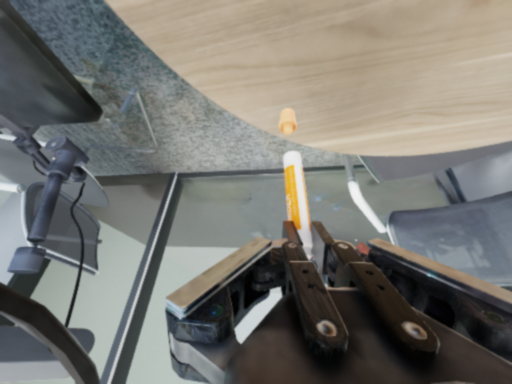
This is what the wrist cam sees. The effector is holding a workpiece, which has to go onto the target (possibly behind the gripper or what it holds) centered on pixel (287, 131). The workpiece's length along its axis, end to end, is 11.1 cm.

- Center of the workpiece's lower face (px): (291, 156)
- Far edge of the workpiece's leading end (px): (292, 162)
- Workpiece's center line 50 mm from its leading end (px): (296, 200)
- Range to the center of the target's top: 23.7 cm
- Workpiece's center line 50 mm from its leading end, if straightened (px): (293, 201)
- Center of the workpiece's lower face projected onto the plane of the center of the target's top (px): (291, 132)
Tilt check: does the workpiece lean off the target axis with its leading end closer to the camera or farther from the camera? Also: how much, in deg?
Farther, 0.8°
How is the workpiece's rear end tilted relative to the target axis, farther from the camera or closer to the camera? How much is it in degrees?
Closer, 0.8°
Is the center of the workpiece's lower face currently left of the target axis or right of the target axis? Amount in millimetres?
Right, 3.4 mm
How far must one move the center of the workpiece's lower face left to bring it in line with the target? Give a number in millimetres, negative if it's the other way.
3.4
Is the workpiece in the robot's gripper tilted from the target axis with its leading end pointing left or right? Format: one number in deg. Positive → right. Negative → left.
-3.5
